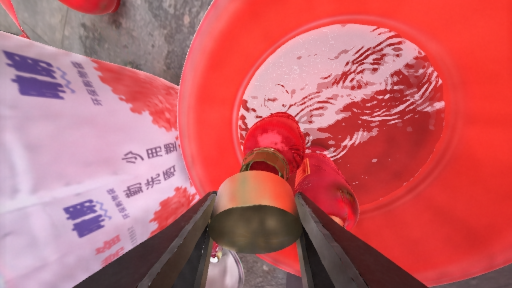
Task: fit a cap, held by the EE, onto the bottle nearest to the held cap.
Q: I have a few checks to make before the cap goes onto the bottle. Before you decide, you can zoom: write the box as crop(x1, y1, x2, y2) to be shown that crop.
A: crop(160, 130, 310, 280)
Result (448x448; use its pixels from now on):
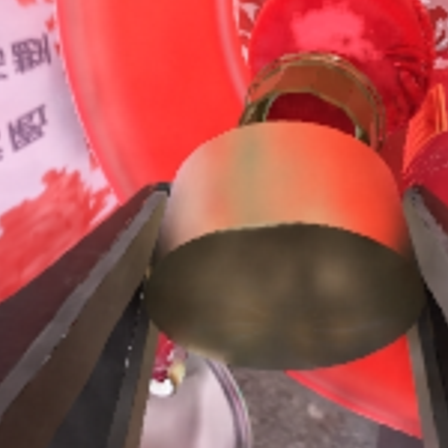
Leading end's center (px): (284, 202)
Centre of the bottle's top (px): (300, 152)
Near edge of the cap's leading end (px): (322, 123)
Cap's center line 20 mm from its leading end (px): (283, 297)
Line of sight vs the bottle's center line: 34 degrees
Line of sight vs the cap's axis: 52 degrees
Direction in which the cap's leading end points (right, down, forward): [0.00, -0.54, 0.84]
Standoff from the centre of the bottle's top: 35.3 mm
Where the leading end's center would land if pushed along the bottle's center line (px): (315, 123)
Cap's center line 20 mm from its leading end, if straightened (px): (256, 276)

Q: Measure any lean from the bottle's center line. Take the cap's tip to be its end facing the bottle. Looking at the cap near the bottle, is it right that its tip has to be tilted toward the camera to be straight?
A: No

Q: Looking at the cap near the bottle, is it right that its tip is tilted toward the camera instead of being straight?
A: Yes

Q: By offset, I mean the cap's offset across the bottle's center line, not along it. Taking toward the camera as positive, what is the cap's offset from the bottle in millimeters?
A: 10.9 mm

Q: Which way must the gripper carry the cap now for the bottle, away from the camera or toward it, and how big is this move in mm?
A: Away from the camera, 10.9 mm.
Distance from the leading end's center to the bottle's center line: 10.9 mm
